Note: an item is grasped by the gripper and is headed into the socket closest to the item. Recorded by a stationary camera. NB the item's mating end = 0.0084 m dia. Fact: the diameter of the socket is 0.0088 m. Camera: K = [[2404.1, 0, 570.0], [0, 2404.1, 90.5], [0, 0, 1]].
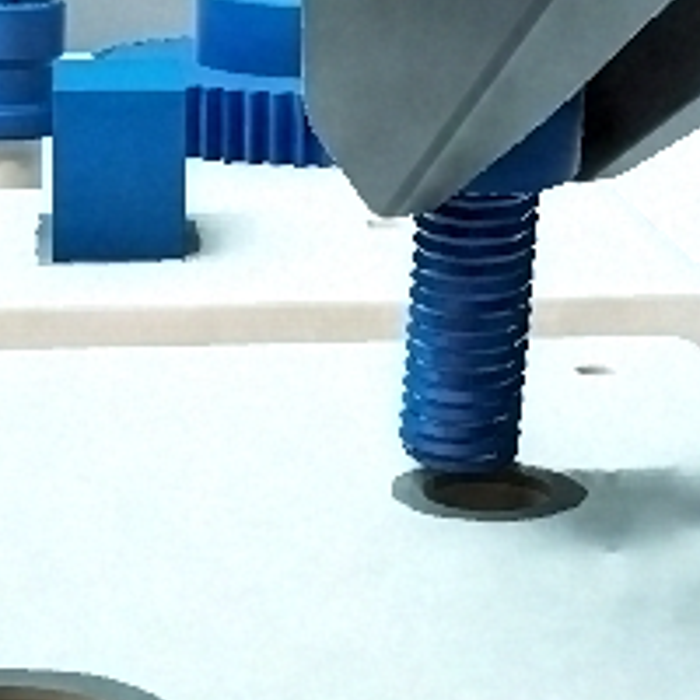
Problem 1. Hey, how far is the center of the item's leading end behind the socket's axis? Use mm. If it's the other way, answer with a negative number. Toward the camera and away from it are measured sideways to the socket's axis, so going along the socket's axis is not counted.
3.3

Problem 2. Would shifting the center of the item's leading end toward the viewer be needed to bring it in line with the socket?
Yes

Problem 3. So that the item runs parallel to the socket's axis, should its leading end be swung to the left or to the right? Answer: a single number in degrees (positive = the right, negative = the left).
2

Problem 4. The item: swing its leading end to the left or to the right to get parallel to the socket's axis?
Right

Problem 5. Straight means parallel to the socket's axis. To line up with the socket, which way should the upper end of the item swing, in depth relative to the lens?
Away from the lens

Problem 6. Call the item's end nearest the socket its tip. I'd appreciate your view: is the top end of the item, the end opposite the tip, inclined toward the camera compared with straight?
Yes
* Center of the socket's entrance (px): [487, 490]
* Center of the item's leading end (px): [458, 447]
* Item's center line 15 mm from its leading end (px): [471, 239]
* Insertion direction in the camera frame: [-0.03, 0.99, 0.15]
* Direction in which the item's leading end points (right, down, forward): [-0.07, 0.96, 0.27]
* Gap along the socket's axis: 1.8 mm
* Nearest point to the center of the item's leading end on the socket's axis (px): [488, 463]
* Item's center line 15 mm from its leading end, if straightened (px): [463, 231]
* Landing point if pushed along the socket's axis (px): [457, 474]
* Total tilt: 7 degrees
